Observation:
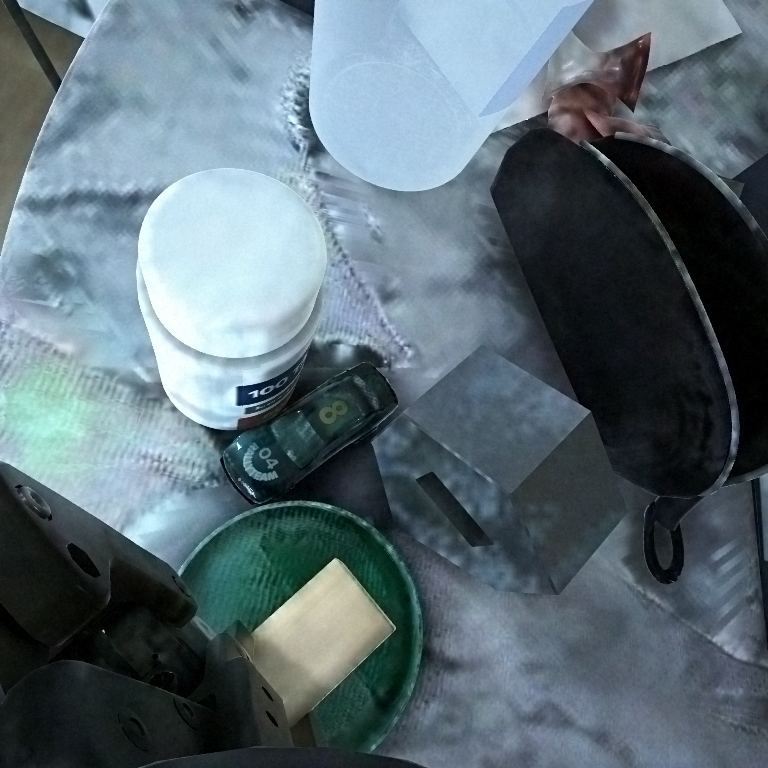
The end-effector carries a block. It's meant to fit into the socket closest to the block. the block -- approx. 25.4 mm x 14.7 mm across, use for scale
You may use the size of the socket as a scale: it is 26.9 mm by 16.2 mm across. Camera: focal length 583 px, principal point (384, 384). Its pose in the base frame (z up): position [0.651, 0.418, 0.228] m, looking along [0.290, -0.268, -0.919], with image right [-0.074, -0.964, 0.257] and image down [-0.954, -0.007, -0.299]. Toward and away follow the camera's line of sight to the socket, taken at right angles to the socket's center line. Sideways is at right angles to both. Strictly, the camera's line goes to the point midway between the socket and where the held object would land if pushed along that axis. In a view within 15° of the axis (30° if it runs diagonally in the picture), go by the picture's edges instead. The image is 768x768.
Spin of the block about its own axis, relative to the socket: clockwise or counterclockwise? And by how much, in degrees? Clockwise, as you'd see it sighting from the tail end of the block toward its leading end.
counterclockwise, 15°

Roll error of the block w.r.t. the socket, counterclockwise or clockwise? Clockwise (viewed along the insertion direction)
counterclockwise

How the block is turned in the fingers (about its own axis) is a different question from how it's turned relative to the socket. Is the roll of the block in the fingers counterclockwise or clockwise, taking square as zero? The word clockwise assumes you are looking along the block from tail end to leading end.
counterclockwise

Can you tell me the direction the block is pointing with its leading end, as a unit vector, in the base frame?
[0.60, -0.77, 0.19]

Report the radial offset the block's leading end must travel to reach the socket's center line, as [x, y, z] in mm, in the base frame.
[1.1, 0.9, 10.4]

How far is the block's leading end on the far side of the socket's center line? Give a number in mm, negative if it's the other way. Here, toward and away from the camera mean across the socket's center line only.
10.5

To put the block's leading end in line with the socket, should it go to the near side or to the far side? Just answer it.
near side

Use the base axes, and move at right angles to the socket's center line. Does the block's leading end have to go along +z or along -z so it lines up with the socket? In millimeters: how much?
+z, 10.4 mm

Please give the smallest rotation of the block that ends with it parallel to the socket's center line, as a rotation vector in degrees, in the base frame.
[9, 7, 0]

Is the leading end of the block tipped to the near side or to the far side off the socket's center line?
near side

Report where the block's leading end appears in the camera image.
(366, 593)

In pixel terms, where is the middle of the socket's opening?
(453, 510)

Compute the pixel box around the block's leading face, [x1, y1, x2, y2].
[335, 556, 397, 629]

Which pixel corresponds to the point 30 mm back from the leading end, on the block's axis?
(285, 668)

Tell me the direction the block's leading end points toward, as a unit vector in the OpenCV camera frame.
[0.75, -0.63, 0.20]

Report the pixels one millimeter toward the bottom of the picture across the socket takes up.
3.5

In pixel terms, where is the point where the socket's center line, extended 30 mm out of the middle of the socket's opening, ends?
(380, 582)

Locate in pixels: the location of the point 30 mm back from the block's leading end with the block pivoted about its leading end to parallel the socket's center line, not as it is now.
(286, 672)

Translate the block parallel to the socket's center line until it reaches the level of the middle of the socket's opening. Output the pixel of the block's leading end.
(443, 517)

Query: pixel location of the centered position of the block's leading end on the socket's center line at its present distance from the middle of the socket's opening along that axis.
(372, 590)

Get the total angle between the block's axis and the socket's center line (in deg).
11°
